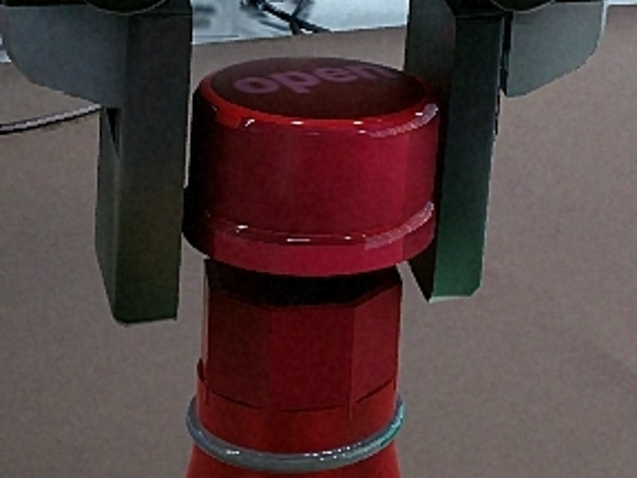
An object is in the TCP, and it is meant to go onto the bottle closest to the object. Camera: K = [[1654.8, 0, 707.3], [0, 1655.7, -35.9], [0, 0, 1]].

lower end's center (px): [310, 225]
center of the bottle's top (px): [303, 270]
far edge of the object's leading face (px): [311, 182]
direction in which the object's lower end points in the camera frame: [-0.11, 0.97, 0.21]
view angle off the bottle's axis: 66°
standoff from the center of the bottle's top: 7.1 mm
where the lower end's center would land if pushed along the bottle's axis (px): [307, 281]

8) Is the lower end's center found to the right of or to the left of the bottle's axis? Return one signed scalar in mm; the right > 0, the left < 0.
0.6

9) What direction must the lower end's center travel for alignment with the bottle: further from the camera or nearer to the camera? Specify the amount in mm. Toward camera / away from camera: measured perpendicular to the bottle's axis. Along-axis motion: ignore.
further, 3.2 mm

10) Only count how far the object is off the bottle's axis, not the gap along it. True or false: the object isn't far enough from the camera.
True
